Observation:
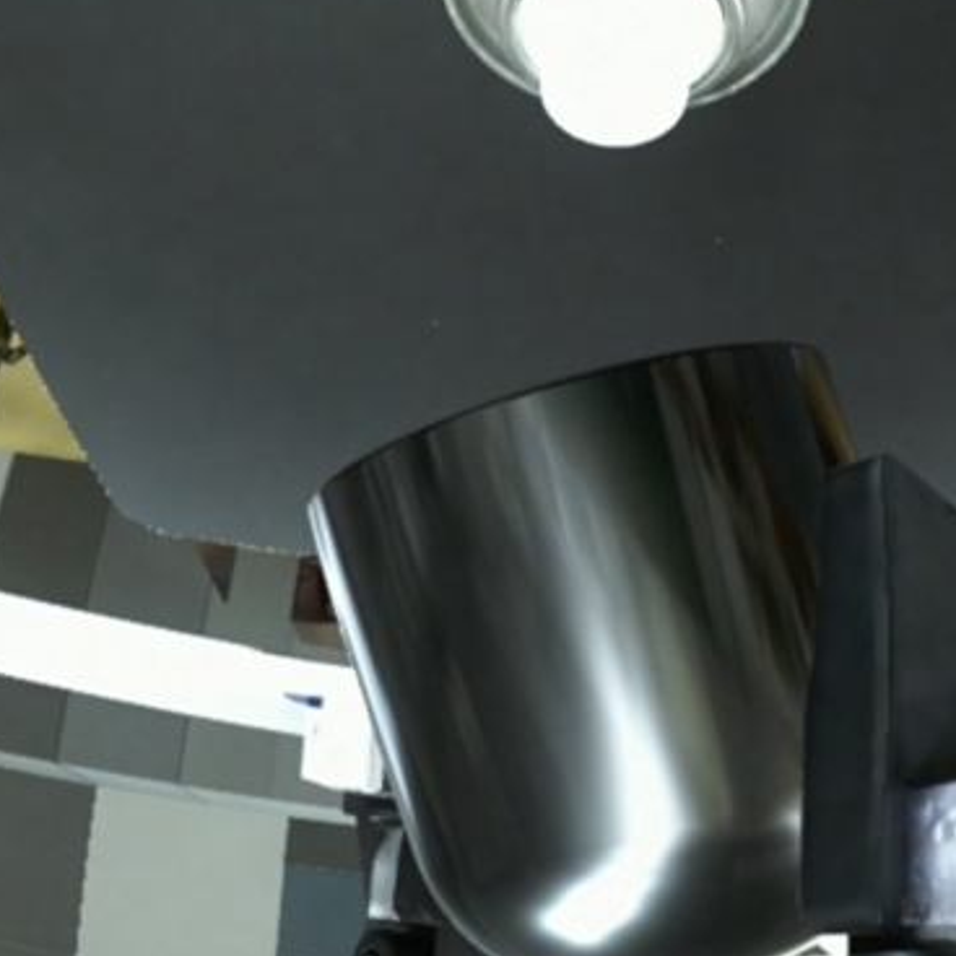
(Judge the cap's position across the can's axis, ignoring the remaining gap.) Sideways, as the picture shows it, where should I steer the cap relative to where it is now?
Further right
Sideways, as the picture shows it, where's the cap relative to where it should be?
Too far left
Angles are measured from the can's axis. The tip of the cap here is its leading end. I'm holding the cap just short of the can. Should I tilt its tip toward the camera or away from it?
Away from the camera.
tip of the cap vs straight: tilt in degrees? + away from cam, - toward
-16°
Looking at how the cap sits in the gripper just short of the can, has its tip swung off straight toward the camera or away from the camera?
Its tip has swung 16° toward the camera.
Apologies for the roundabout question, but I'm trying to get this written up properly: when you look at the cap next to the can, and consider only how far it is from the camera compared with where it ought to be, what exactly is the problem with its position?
It's too far from the camera
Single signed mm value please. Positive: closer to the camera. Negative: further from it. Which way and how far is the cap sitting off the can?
-3.4
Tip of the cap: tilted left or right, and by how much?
Left by 21°
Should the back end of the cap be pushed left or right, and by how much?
Left, 21°
